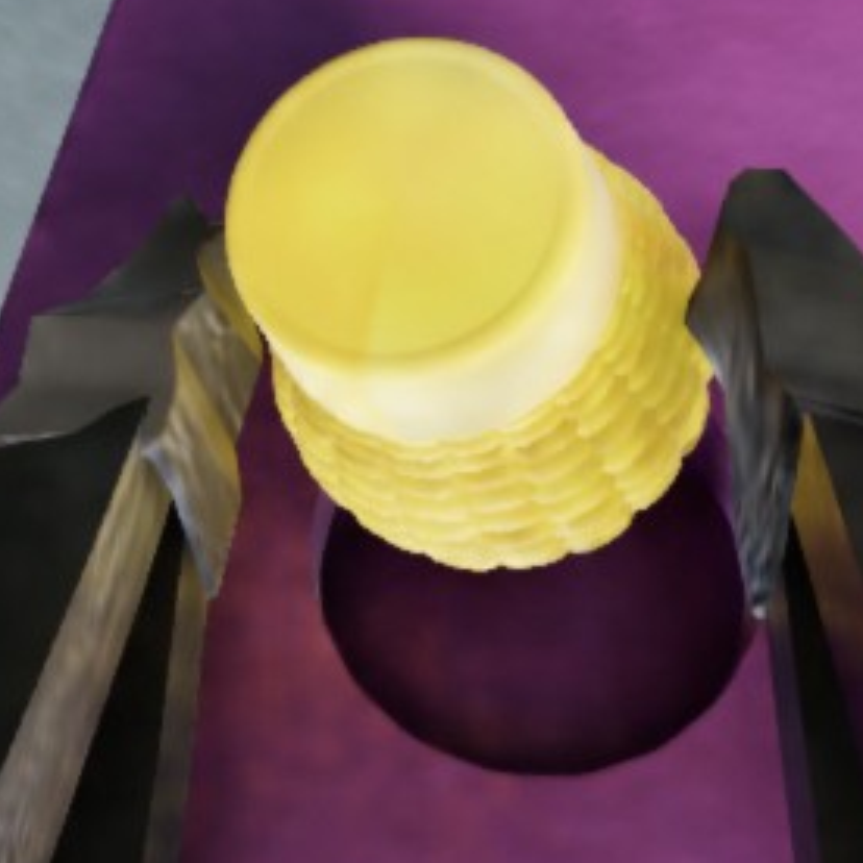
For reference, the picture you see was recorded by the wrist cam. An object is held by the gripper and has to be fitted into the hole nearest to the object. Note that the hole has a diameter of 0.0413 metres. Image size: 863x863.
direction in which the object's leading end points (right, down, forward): [0.23, 0.34, 0.91]
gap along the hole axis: 6.1 mm
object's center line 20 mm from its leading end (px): [458, 291]
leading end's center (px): [505, 364]
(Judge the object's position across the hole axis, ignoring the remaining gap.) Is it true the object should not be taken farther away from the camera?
Yes
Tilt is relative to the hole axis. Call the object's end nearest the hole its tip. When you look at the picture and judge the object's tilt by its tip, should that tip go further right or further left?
The tip should go further left.
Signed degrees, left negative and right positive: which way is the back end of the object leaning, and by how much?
-12°
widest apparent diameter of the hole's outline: 459 px
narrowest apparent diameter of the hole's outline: 437 px
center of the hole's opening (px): [538, 541]
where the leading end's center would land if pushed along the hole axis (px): [502, 390]
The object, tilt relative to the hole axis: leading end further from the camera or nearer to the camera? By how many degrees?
8° further
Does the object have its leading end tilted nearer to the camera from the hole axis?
no
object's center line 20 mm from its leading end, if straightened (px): [514, 266]
